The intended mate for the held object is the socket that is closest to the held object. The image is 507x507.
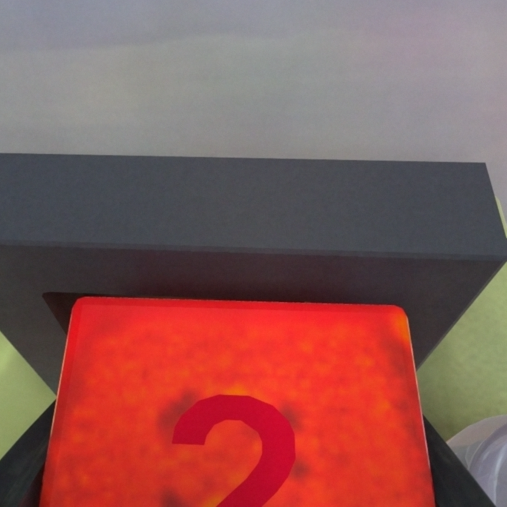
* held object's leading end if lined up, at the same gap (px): (185, 375)
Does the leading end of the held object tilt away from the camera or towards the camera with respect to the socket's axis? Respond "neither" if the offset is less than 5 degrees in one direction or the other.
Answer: neither
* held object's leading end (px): (235, 347)
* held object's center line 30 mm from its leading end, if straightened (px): (231, 493)
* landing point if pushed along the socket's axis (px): (236, 317)
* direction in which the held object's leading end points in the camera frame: [0.05, -0.85, 0.53]
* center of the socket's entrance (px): (187, 347)
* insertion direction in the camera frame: [0.06, -0.82, 0.57]
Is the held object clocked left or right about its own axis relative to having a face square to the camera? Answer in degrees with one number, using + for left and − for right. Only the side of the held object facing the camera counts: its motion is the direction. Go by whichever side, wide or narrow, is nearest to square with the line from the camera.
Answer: 0
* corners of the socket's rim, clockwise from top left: (38, 291), (323, 302), (296, 389), (93, 379)
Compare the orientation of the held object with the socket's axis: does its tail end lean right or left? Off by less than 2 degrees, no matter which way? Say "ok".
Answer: ok
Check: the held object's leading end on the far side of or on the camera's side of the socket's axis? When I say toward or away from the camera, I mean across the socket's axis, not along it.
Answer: camera's side
